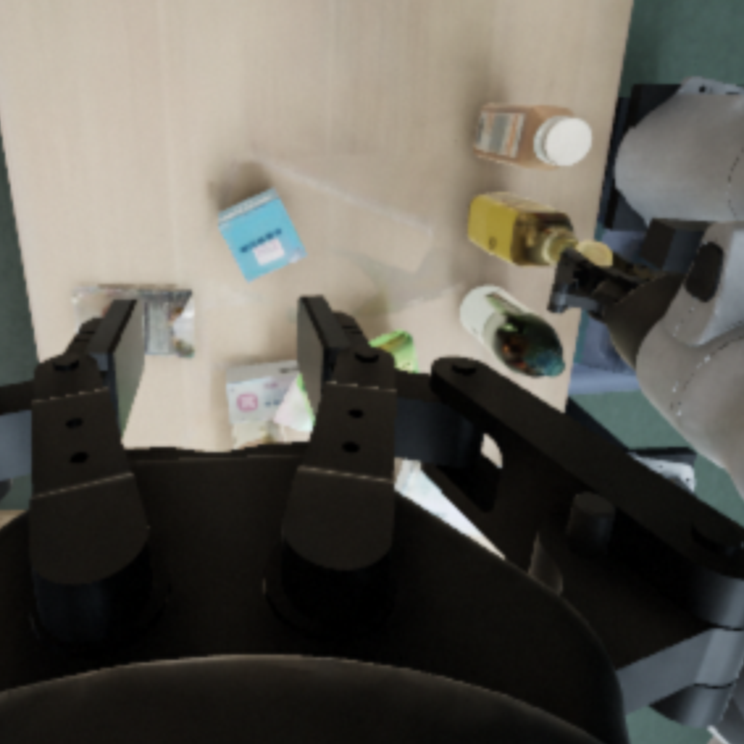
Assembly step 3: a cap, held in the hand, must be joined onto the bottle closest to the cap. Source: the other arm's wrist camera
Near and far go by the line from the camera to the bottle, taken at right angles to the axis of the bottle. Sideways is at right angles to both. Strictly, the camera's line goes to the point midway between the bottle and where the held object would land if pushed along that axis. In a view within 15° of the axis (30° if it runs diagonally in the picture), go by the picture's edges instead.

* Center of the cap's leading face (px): (587, 256)
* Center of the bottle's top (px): (569, 252)
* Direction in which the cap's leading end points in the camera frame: [0.06, -0.10, 0.99]
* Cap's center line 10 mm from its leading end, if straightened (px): (595, 260)
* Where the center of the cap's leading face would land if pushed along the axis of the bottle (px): (570, 249)
